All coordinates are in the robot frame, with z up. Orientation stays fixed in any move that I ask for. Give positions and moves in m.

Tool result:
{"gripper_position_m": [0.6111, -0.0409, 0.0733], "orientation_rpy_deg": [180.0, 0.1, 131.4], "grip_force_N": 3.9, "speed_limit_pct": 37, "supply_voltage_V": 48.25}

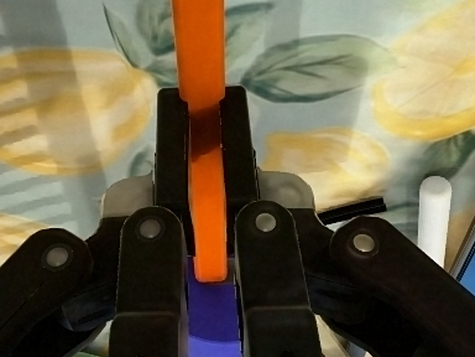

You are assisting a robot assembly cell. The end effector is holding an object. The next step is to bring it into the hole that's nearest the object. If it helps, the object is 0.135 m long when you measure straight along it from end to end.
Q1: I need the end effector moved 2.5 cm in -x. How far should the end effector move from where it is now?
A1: [-0.0250, 0.0000, 0.0000]
